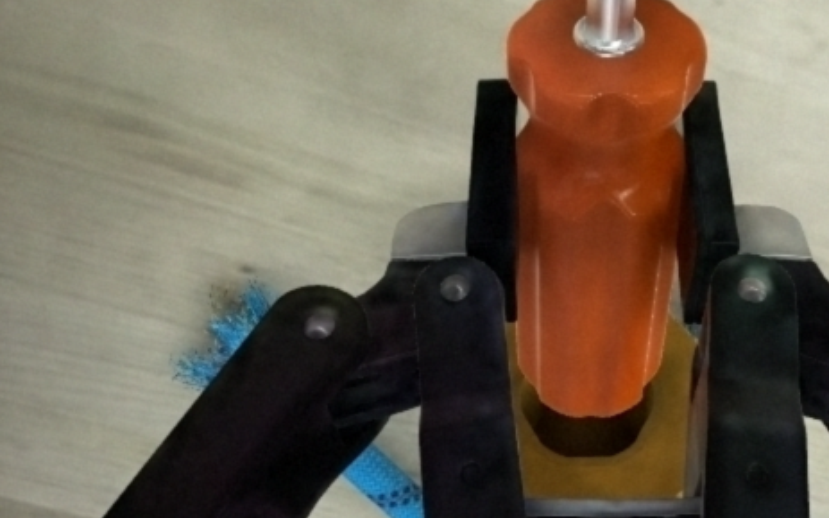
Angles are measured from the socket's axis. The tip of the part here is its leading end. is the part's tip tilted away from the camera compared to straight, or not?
no
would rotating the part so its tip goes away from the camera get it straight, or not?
yes
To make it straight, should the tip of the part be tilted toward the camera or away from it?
The tip should be tilted 4° away from the camera.
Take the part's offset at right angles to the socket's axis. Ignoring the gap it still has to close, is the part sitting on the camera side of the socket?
Yes
